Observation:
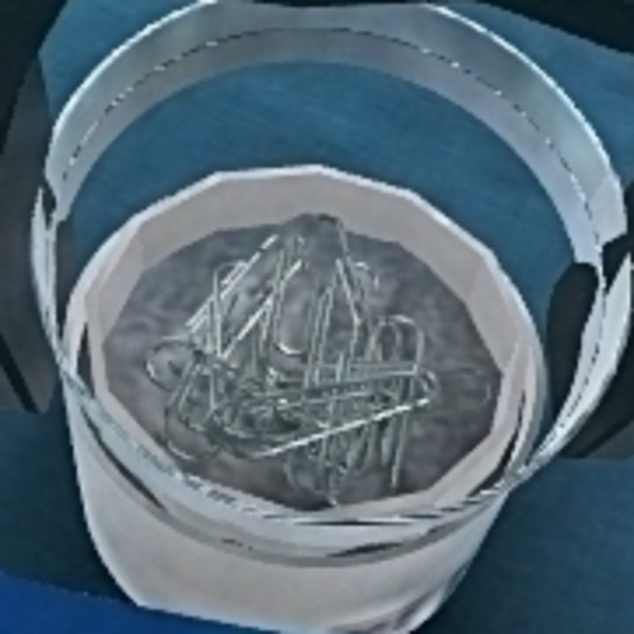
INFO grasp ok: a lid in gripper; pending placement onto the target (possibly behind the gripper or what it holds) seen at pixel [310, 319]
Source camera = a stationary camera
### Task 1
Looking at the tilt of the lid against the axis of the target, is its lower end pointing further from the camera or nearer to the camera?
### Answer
further
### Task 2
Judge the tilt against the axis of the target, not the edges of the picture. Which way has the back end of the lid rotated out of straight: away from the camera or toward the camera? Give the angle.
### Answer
Toward the camera, 15°
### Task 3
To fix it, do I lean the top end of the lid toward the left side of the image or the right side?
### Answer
Left side
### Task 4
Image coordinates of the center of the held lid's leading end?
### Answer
(326, 276)
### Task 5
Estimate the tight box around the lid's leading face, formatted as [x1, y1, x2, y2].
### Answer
[55, 62, 582, 545]
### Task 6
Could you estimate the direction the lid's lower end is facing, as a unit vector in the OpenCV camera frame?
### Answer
[-0.17, 0.57, 0.80]
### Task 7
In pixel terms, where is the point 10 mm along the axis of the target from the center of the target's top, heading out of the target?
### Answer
(320, 260)
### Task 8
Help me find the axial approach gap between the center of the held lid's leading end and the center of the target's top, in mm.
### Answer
7.7 mm
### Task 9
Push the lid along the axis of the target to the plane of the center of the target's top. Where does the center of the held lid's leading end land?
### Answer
(318, 320)
